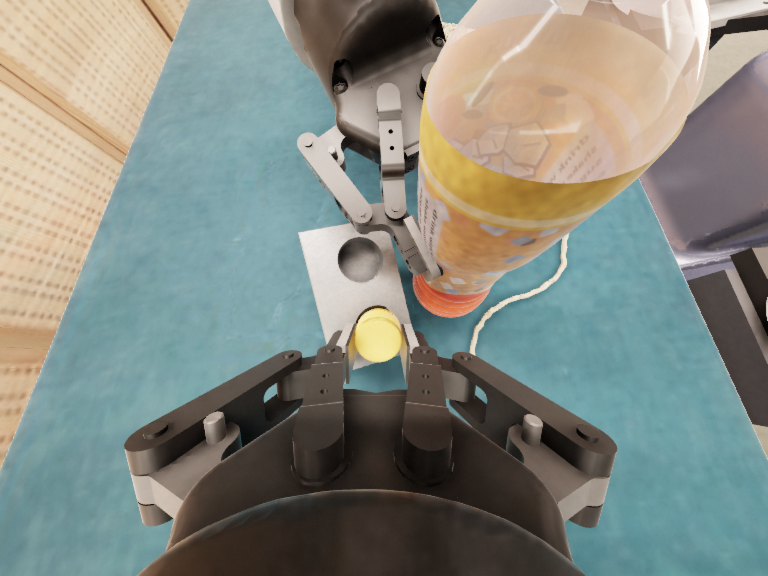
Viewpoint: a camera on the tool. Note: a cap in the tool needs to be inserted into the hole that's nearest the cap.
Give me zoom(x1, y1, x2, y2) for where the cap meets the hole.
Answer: zoom(330, 280, 430, 380)
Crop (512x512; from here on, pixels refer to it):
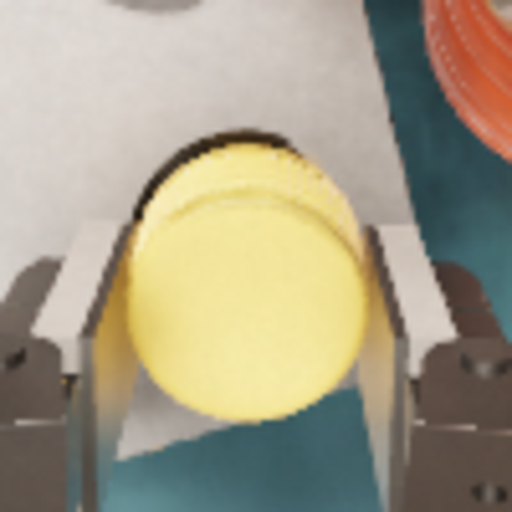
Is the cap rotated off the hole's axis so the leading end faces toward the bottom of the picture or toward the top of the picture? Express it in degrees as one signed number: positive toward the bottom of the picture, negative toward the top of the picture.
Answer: -10.8
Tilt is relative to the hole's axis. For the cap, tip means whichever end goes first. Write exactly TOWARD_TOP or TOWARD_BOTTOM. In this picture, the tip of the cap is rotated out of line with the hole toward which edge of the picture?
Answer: TOWARD_TOP
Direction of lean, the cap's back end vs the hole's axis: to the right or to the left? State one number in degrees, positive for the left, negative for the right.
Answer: 11.6
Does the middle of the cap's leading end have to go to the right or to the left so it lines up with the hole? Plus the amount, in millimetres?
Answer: right, 0.7 mm
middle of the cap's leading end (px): x=249, y=253
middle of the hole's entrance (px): x=243, y=245
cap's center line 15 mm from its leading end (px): x=248, y=295
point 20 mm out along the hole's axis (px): x=273, y=269
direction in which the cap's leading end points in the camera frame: [-0.01, -0.17, 0.99]
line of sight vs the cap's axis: 19.9°
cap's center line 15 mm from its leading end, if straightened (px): x=272, y=272
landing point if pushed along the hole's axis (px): x=238, y=245
